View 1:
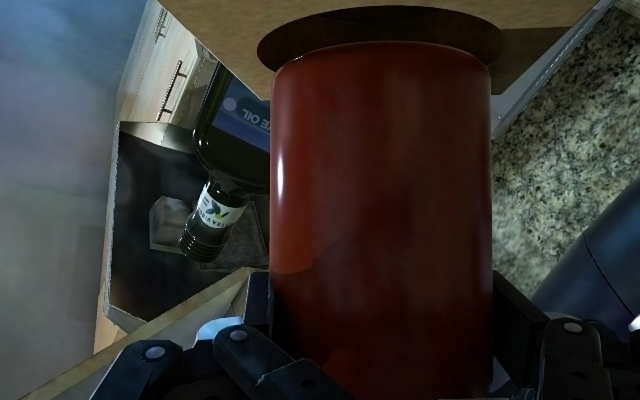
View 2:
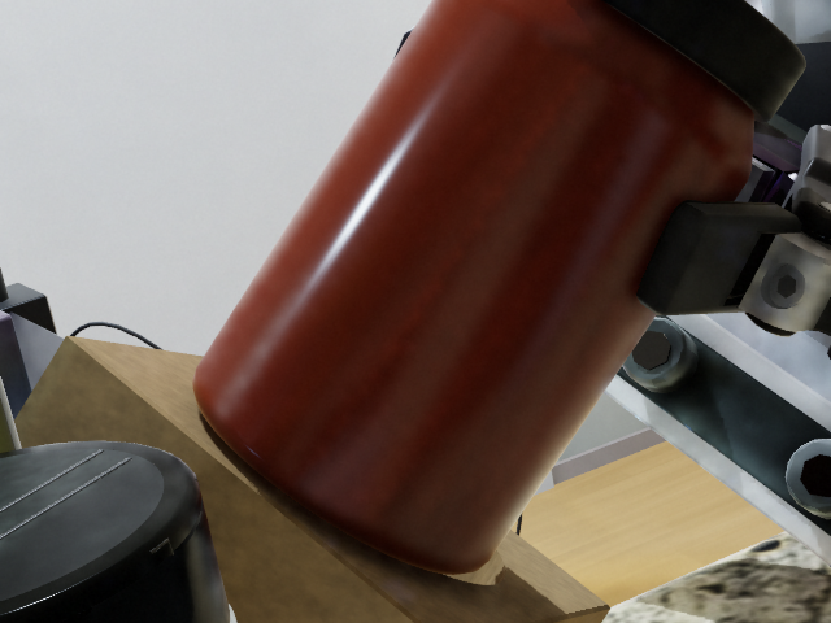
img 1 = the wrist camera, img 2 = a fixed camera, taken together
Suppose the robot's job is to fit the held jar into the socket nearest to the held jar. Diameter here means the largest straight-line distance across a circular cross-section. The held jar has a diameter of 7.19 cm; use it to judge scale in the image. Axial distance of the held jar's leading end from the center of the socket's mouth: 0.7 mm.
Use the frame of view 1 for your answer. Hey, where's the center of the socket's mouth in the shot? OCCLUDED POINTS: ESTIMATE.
[377, 57]
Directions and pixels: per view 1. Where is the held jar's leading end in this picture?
[377, 75]
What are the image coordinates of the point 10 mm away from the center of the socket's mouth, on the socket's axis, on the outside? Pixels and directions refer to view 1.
[377, 90]
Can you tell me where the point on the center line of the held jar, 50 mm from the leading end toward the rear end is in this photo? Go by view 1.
[377, 223]
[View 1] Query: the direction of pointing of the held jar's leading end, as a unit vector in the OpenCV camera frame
[0.00, -1.00, 0.03]
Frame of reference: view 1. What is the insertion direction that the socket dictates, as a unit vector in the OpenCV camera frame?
[0.01, -1.00, 0.02]
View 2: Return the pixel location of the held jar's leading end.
[333, 478]
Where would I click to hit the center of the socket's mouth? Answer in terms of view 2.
[364, 482]
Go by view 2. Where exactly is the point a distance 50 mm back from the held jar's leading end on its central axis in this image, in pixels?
[465, 277]
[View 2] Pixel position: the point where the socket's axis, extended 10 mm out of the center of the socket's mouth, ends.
[389, 444]
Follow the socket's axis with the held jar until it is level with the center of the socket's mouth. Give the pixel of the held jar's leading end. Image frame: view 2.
[331, 481]
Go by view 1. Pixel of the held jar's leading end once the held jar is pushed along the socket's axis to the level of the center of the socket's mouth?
[377, 73]
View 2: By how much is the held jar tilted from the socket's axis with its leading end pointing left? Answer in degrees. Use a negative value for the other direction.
0
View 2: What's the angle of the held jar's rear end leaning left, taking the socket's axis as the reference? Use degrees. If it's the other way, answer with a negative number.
0
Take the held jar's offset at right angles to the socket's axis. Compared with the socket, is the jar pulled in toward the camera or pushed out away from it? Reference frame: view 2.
Pulled in
